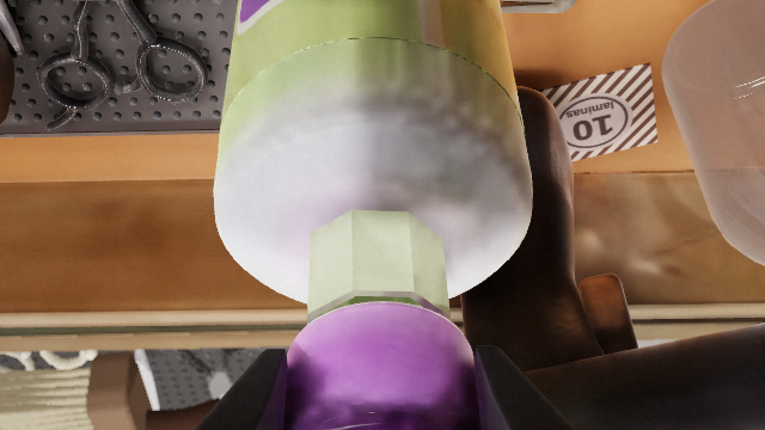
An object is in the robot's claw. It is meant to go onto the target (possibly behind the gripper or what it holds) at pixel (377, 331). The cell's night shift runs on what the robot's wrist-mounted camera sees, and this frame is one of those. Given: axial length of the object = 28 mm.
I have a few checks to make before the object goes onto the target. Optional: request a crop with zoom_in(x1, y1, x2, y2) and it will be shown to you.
zoom_in(190, 130, 490, 430)
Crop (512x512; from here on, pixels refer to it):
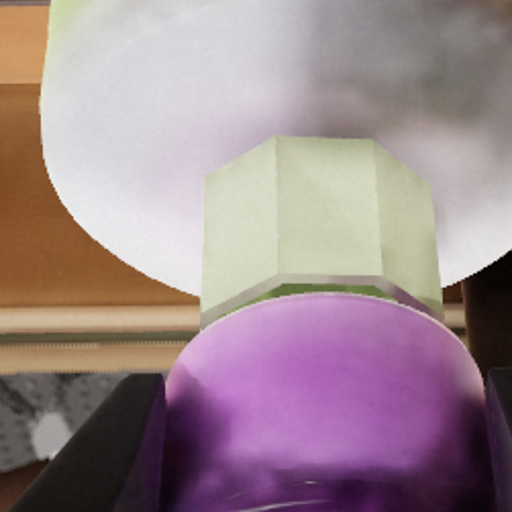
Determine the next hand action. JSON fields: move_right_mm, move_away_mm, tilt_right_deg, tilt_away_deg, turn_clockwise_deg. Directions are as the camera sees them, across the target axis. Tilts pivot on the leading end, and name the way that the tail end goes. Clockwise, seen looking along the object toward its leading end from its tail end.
{"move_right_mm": -0.3, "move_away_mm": -1.6, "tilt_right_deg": 0, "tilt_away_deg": 7, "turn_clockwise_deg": 0}
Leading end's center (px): (323, 392)
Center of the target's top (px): (319, 343)
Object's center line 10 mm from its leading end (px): (326, 491)
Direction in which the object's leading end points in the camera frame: [-0.03, -0.68, 0.74]
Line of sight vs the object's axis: 52.2 degrees
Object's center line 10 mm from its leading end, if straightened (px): (326, 499)
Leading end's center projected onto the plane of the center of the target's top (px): (322, 353)
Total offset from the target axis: 2 mm
